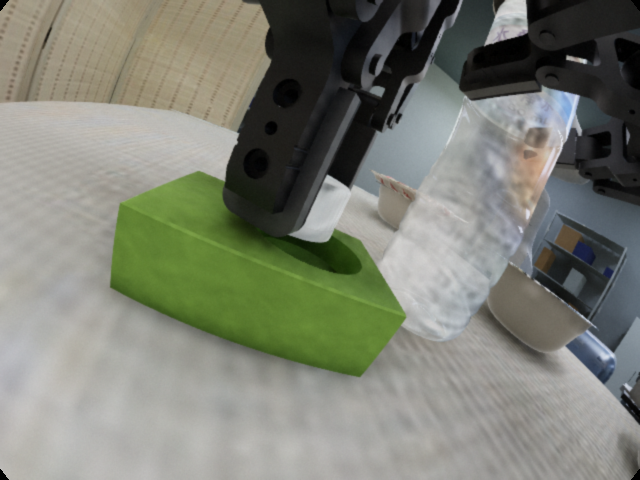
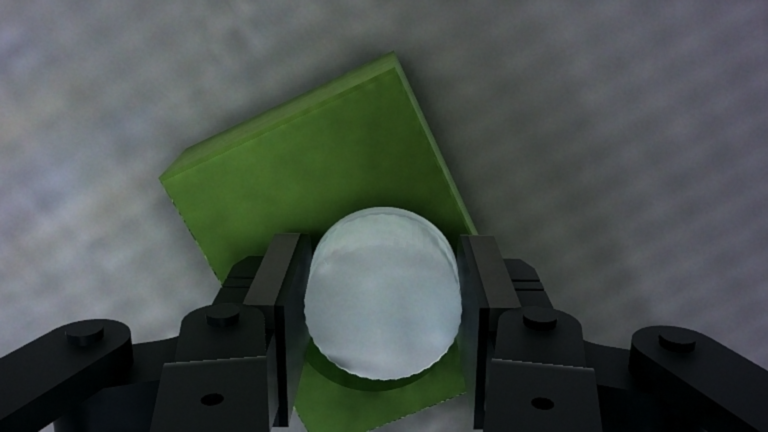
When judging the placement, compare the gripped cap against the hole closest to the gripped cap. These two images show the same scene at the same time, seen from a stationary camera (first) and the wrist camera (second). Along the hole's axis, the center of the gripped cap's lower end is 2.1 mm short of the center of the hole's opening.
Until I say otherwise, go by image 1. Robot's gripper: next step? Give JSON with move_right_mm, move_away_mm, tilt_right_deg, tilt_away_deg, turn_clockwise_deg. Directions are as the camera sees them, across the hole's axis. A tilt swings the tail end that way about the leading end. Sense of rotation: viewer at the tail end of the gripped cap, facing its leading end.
{"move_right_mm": 9.4, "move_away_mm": -5.2, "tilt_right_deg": 0, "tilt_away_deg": 2, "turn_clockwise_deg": 0}
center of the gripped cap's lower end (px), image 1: (285, 216)
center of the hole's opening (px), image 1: (308, 239)
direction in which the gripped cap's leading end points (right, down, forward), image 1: [-0.44, 0.84, 0.31]
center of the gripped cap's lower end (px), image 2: (383, 277)
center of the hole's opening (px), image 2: (373, 318)
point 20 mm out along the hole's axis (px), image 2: (371, 366)
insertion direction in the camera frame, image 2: [0.00, -0.34, 0.94]
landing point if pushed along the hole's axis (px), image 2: (383, 272)
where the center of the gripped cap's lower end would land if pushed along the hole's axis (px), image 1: (283, 221)
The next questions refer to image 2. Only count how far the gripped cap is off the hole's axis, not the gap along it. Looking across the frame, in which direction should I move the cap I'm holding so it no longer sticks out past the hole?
To the left.
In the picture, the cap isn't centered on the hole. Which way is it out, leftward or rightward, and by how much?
Rightward, 2.0 mm
